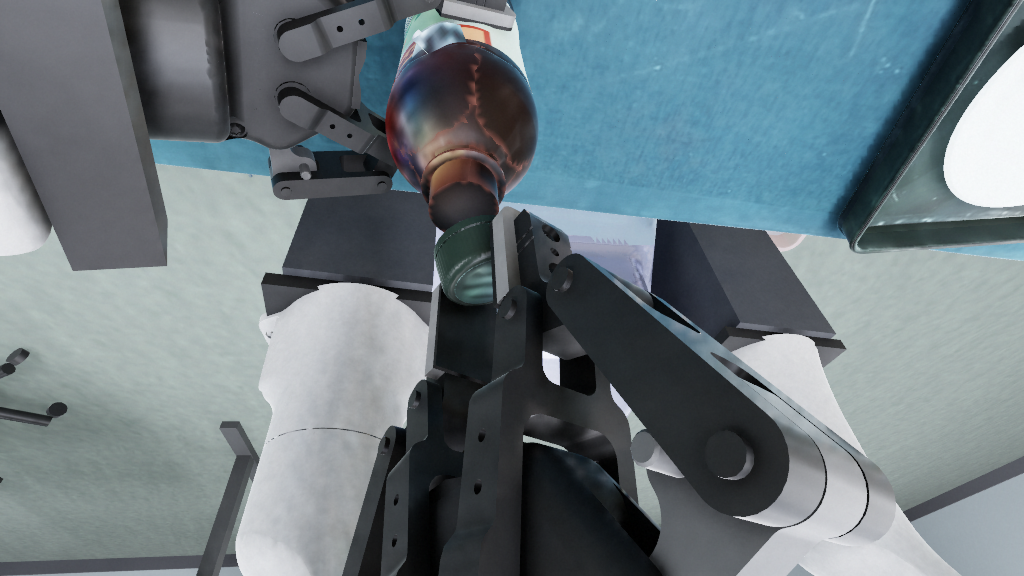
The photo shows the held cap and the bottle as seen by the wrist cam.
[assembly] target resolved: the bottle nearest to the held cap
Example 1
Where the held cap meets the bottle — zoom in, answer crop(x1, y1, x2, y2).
crop(370, 130, 570, 330)
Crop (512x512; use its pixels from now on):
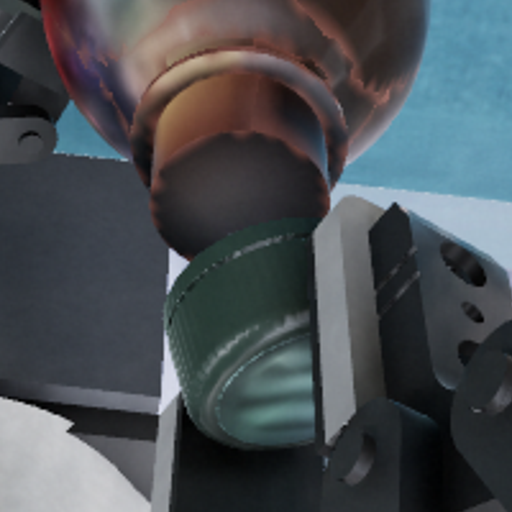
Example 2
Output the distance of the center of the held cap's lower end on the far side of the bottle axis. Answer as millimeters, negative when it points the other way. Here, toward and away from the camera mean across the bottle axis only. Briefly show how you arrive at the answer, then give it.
Leading end at (270, 293), bottle at (240, 206)
Gap along the axis ≈ 19.1 mm
Pushed straight on, it lands at (268, 203)
Its miss has a component of 3.8 px toward the camera
Scale that way ≈ 5.76 px/mm
Offset = 3.8 / 5.76 = 0.7 mm
Answer: -0.7
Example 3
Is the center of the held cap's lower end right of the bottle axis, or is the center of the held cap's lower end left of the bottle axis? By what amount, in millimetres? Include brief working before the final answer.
Leading end at (270, 293), bottle at (240, 206)
Gap along the axis ≈ 19.1 mm
Pushed straight on, it lands at (268, 203)
Its miss has a component of 27.5 px right
Scale that way ≈ 7.17 px/mm
Offset = 27.5 / 7.17 = 3.8 mm
Answer: Right, 3.8 mm
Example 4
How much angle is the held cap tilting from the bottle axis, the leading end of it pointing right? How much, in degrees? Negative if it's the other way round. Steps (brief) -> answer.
Leading end at (270, 293)
10 mm back along its center line: (294, 353)
If it were straight, that would be at (272, 347)
The difference has a component of 22.0 px right
At about 8.07 px/mm, that's 22.0 / 8.07 = 2.7 mm
Its rear end leans asin(2.7 / 10) = 16° that way, so its leading end points left
Answer: -16
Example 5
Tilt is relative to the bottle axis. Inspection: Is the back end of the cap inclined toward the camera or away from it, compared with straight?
The back end is inclined 10° away from the camera.
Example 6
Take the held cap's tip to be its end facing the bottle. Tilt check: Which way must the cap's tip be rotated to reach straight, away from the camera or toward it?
The tip must be rotated 10° away from the camera.
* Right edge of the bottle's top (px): (331, 206)
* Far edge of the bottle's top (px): (242, 276)
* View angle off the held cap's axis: 53 deg
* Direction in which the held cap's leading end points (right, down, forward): [-0.33, -0.80, 0.50]
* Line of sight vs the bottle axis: 37 deg
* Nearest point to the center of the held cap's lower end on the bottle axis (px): (241, 297)
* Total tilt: 19 deg
